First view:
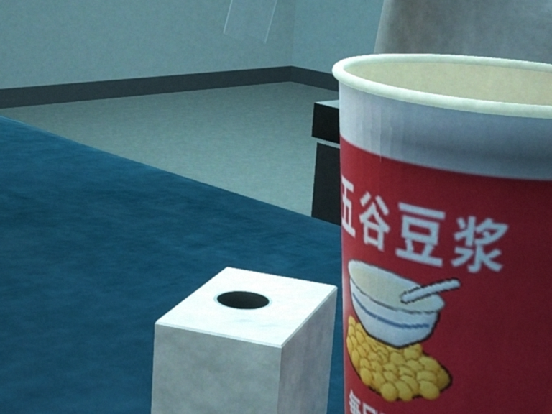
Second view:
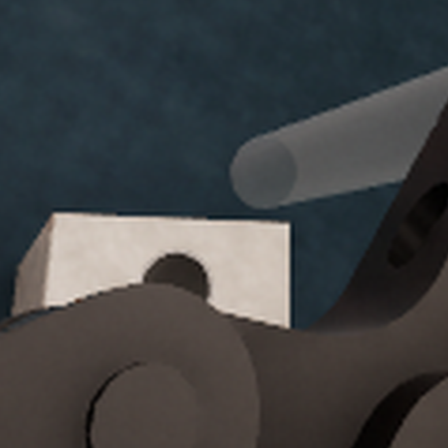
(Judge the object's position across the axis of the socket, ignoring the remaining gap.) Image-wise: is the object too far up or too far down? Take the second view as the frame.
Too far up
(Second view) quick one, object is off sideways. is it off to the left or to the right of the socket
to the left
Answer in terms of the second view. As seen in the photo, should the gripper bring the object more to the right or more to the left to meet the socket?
It should bring it more to the right.
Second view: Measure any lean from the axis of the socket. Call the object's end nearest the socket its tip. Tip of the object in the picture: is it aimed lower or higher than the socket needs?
higher
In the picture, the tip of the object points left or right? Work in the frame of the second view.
left
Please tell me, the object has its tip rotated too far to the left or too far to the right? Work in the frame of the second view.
Too far to the left.
